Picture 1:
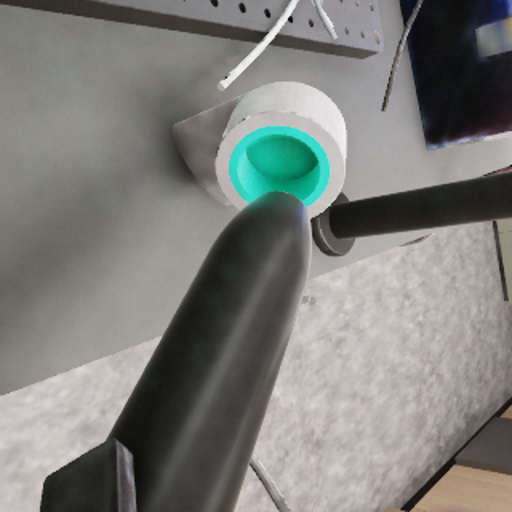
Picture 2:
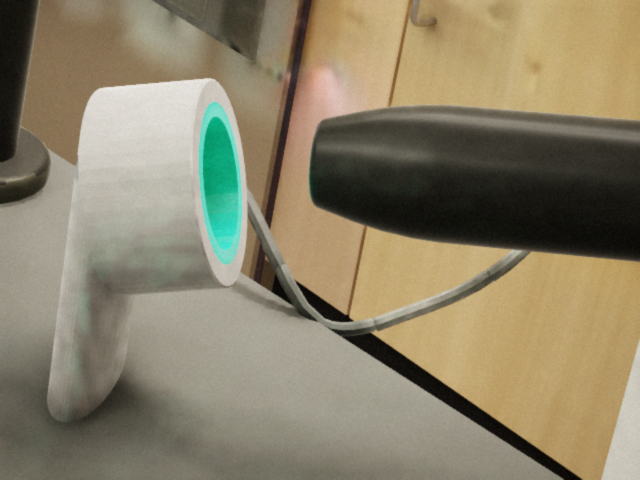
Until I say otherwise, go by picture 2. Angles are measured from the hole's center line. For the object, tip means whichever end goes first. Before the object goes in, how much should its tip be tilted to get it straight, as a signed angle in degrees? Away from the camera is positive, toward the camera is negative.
+3°
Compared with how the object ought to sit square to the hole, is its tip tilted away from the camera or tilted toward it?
Toward it
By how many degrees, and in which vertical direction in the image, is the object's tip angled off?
9° up
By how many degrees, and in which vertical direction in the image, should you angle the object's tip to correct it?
9° down
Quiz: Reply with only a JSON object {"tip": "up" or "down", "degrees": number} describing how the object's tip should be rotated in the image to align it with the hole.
{"tip": "down", "degrees": 9}
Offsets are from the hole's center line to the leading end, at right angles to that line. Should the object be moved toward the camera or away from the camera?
toward the camera
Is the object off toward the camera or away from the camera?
away from the camera
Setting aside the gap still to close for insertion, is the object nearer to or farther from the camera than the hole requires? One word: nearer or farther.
farther
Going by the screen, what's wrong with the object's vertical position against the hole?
It's high
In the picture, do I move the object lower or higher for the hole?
Move it lower in the picture.
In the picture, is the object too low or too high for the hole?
It's too high in the picture.
